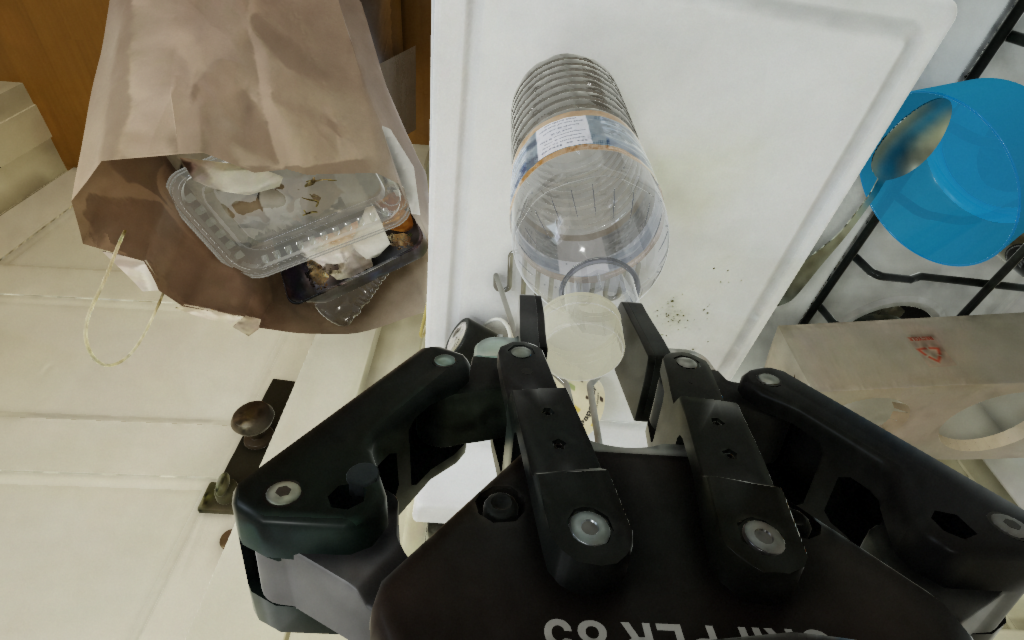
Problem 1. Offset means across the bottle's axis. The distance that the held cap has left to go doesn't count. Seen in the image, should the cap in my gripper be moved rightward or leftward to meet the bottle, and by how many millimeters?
Rightward, 9 mm

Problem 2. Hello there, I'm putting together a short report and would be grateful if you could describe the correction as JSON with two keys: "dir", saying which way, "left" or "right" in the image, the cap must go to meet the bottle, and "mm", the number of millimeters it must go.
{"dir": "right", "mm": 9}

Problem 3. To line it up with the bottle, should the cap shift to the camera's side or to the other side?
the other side

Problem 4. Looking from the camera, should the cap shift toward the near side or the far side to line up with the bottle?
Far side

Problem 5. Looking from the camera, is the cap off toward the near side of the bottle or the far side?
Near side
